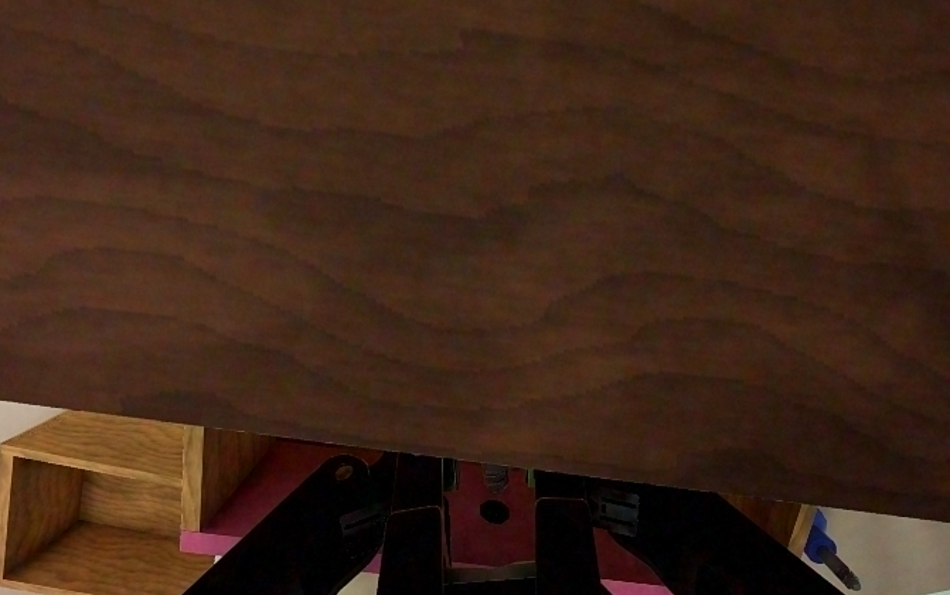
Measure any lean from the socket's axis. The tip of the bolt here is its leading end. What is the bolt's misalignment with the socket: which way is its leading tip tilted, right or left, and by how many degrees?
Right, 13 degrees
